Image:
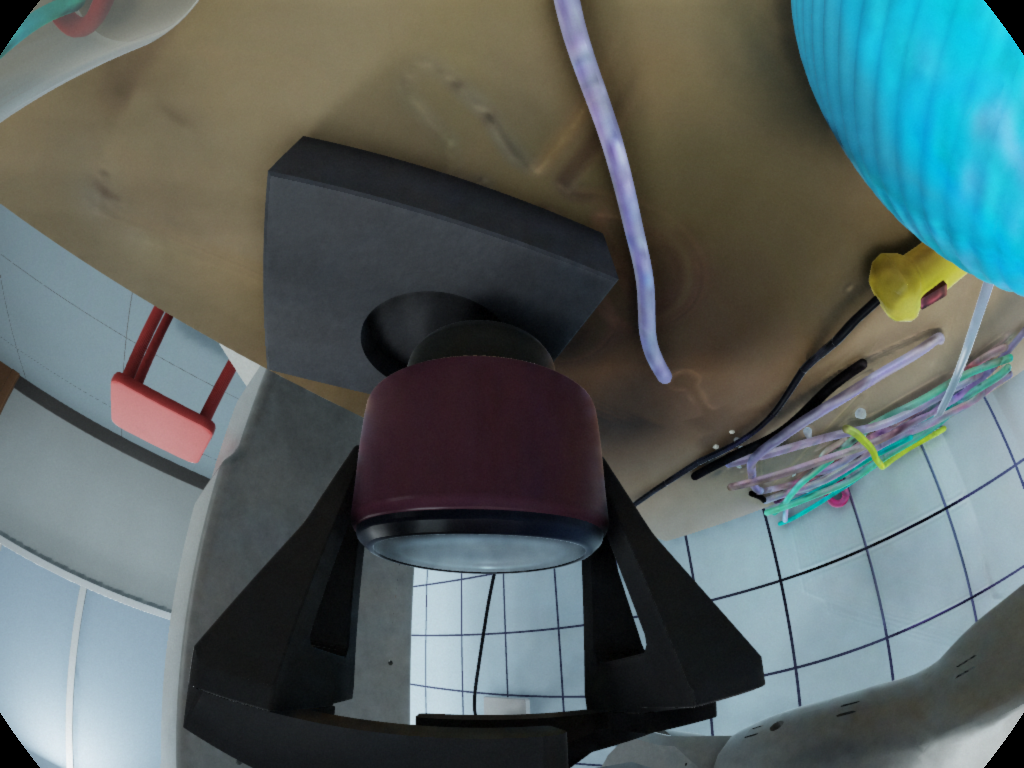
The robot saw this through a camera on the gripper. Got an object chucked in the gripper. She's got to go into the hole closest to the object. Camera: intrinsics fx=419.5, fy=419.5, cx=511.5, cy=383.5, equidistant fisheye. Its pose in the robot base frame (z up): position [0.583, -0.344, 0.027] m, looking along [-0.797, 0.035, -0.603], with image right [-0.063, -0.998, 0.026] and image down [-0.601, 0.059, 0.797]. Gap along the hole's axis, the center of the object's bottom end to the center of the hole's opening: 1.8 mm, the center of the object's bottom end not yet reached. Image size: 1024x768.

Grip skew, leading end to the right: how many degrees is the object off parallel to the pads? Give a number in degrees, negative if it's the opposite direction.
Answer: -1

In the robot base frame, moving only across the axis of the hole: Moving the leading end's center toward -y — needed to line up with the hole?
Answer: No

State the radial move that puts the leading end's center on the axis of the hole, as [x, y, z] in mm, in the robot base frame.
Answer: [7.4, 14.8, 0.0]

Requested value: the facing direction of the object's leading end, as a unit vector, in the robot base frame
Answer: [0.04, -0.01, -1.00]

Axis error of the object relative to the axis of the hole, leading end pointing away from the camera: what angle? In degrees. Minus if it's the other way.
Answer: -2

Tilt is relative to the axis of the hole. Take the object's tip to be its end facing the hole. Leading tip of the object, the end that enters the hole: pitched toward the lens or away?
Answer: Toward the lens

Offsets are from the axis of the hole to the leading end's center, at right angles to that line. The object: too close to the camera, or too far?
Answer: Too far
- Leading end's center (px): [481, 364]
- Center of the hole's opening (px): [435, 348]
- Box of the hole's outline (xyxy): [360, 291, 511, 392]
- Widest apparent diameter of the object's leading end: 136 px
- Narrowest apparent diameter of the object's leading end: 82 px
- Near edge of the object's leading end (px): [488, 316]
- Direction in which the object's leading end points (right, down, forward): [-0.02, -0.82, 0.57]
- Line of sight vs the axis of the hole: 49°
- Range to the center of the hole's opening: 14.1 cm
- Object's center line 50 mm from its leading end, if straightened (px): [479, 504]
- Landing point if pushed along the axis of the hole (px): [481, 359]
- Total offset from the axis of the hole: 16.5 mm
